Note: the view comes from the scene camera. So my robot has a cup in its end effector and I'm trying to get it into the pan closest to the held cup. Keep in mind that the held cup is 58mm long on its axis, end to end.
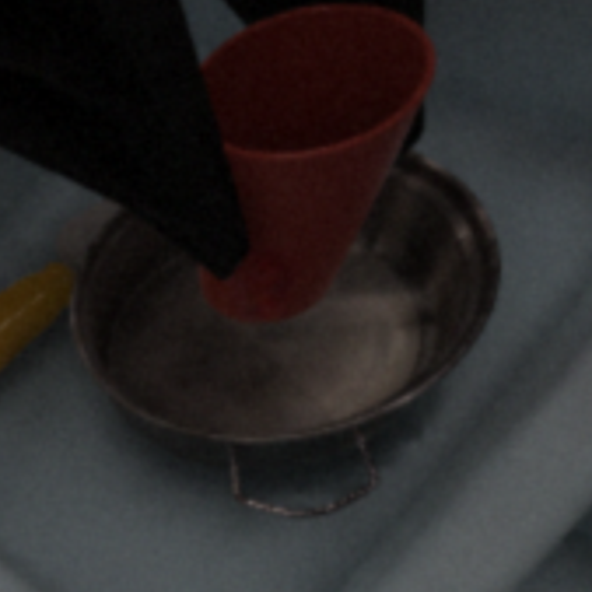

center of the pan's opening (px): [260, 279]
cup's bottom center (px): [264, 277]
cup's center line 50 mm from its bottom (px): [296, 113]
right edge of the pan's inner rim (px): [488, 274]
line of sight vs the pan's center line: 37°
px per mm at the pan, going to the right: 4.2
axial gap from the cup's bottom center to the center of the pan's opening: 2.9 mm
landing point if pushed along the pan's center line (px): [263, 284]
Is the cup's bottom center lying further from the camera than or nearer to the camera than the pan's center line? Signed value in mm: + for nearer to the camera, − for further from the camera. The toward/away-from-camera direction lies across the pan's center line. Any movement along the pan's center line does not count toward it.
1.7
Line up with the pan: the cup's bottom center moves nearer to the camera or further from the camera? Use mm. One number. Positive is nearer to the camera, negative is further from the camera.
-1.7
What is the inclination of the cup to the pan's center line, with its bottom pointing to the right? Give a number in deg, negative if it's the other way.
-1
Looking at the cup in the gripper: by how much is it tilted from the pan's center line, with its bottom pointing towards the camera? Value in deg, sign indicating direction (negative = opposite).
3
